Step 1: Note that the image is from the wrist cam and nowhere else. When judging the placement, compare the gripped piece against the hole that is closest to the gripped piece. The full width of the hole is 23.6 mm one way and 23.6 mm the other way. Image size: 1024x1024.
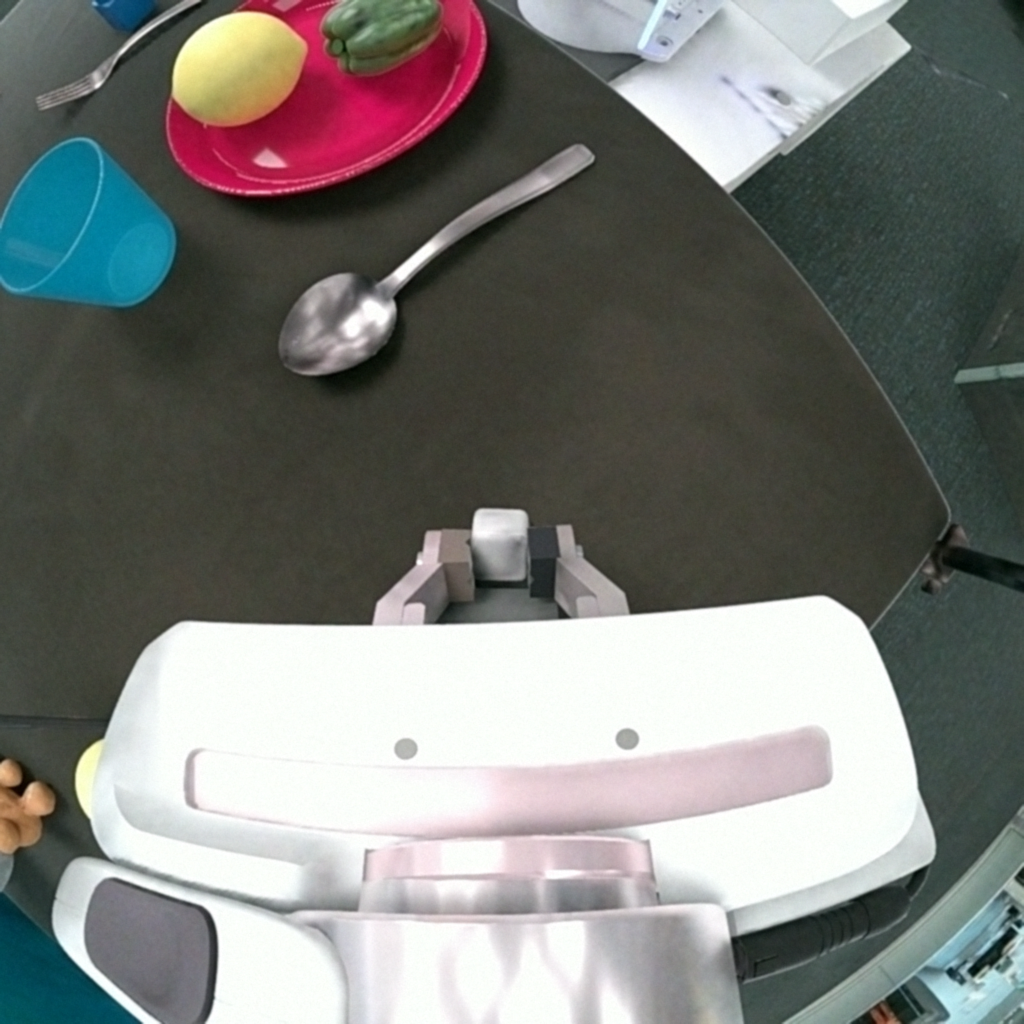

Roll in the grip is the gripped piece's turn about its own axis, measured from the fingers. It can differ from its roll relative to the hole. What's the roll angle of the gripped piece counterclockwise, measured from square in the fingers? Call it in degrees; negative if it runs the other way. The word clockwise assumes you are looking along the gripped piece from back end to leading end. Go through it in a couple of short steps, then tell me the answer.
Across its leading end, its midline runs from (473, 565) to (524, 567)
Square in the fingers, that would run from (473, 566) to (524, 567)
So it's rolled about 1° clockwise
Answer: -1

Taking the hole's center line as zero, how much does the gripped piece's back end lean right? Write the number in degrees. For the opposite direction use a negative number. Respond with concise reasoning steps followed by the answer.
Leading end at (499, 566)
10 mm back along its center line: (500, 542)
If it were straight, that would be at (500, 545)
The difference has a component of 0.2 px left
At about 2.96 px/mm, that's 0.2 / 2.96 = 0.1 mm
Its back end leans asin(0.1 / 10) = 1° that way, so its leading end points right
Answer: -1

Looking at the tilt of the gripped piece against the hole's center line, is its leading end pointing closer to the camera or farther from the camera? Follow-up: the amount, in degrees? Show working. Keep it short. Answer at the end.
If it were straight, the gripped piece would be seen about 45° from end-on
It's seen about 55° from end-on
Its back end leans 55 - 45 = 10° farther from the camera, so its leading end points closer to the camera
Answer: 10° closer

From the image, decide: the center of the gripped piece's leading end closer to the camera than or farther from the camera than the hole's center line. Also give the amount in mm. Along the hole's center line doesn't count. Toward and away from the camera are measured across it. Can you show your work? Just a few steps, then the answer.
Leading end at (499, 566), hole at (504, 564)
Gap along the axis ≈ 3.2 mm
Pushed straight in, it lands at (499, 573)
Its miss has a component of 8.8 px closer to the camera
Scale that way ≈ 1.98 px/mm
Offset = 8.8 / 1.98 = 4.4 mm
Answer: 4.4 mm closer
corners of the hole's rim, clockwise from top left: (472, 542), (535, 543), (539, 589), (470, 588)
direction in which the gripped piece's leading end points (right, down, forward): [-0.04, 0.88, 0.48]
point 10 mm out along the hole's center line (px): (505, 544)
